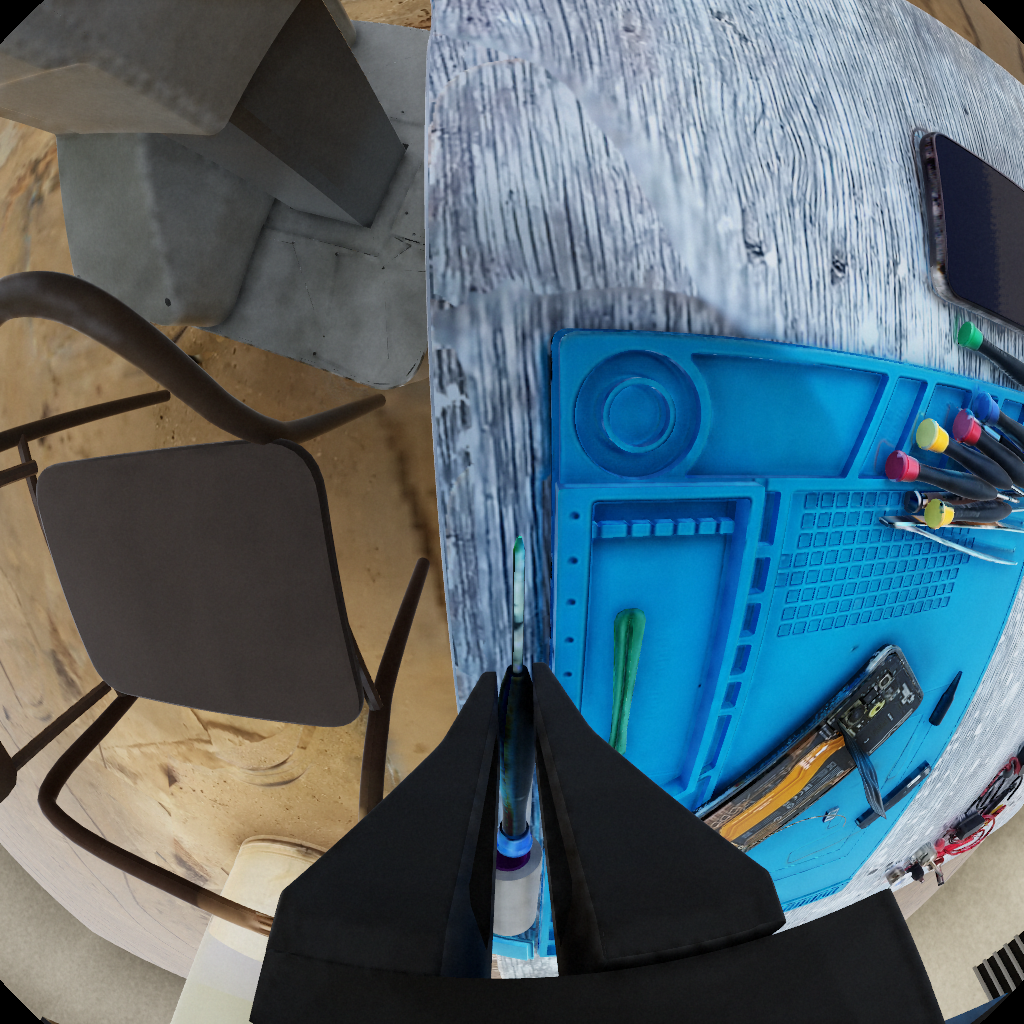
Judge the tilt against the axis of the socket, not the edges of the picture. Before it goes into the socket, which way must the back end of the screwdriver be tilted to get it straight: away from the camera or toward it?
The back end must be tilted 5° away from the camera.

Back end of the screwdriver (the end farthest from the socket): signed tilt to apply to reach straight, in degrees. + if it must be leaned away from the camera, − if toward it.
5°

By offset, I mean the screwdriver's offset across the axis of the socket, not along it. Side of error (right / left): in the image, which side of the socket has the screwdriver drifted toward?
Right
